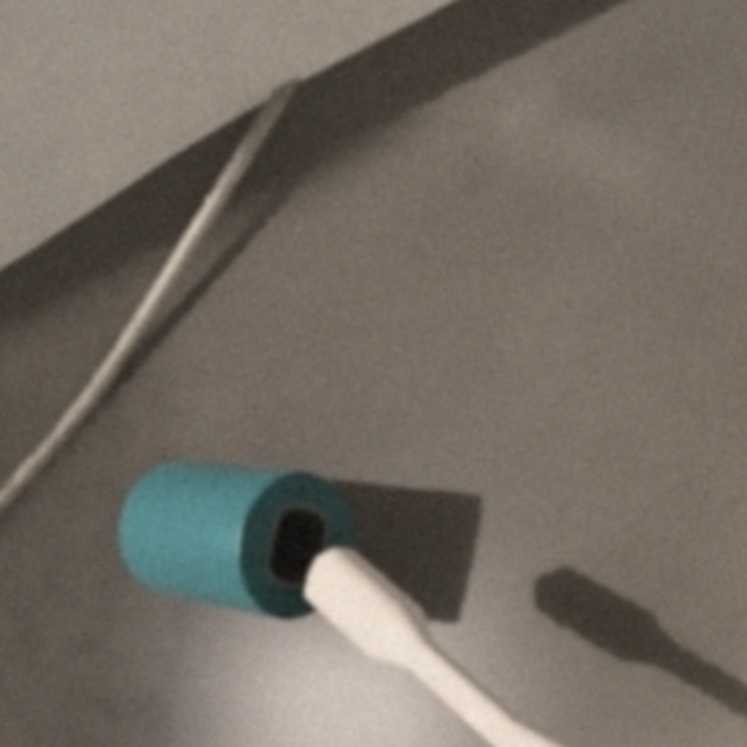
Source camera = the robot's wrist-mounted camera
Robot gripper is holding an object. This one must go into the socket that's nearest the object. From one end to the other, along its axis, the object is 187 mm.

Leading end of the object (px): (319, 565)
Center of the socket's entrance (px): (298, 545)
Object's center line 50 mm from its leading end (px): (489, 716)
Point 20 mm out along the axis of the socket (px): (367, 556)
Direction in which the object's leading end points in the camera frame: [-0.66, -0.46, 0.59]
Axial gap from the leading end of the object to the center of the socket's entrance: 15.4 mm
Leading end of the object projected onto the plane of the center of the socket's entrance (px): (267, 556)
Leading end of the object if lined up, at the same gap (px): (350, 554)

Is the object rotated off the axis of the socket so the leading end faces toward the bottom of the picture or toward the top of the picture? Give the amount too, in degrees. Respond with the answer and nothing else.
Up, 24 degrees

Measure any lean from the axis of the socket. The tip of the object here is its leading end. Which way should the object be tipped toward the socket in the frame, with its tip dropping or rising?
dropping

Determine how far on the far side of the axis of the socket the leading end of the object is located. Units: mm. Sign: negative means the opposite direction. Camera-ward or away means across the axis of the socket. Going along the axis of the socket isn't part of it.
-7.6

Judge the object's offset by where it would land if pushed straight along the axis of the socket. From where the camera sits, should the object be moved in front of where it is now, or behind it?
behind
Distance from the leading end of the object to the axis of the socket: 8.2 mm
